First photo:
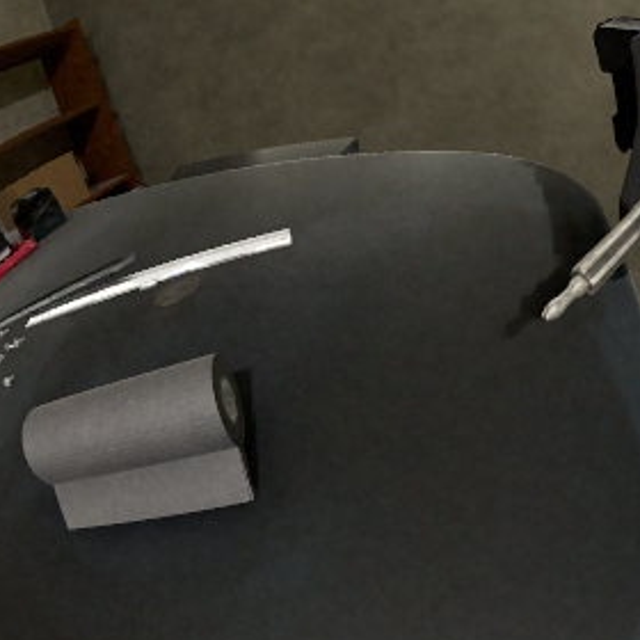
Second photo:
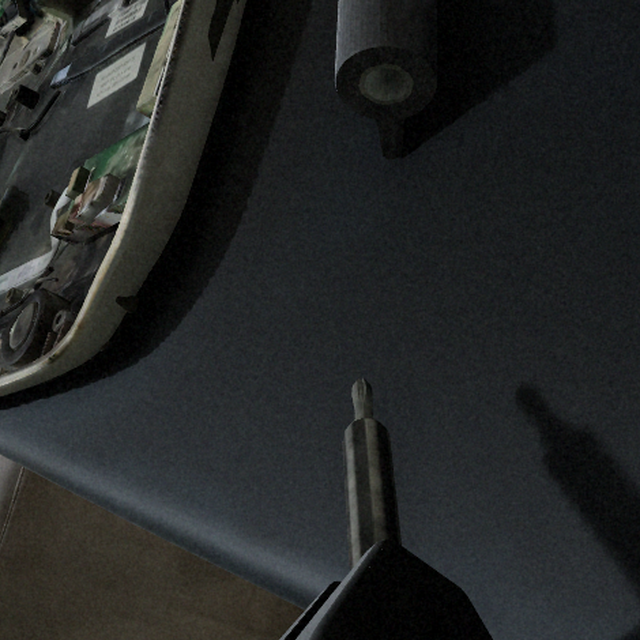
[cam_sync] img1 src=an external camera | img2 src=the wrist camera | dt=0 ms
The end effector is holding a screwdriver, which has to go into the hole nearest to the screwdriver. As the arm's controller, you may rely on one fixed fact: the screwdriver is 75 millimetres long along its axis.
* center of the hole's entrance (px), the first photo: [229, 400]
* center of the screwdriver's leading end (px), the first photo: [544, 319]
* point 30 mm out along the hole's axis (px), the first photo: [379, 362]
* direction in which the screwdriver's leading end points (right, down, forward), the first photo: [-0.79, 0.61, -0.05]
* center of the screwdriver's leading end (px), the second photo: [361, 381]
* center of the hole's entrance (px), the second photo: [386, 84]
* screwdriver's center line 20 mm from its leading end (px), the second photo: [367, 458]
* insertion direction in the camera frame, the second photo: [0.00, -0.85, 0.52]
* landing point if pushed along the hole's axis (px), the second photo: [369, 84]
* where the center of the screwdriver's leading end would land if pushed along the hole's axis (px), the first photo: [225, 399]
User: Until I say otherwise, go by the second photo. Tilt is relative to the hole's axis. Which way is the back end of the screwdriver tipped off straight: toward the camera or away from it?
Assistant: The back end is tipped toward the camera.
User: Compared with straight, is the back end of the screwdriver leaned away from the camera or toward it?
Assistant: Toward the camera
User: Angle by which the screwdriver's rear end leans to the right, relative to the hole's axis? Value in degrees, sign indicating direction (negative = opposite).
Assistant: 3.8
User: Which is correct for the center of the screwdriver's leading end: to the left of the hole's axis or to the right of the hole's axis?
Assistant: left
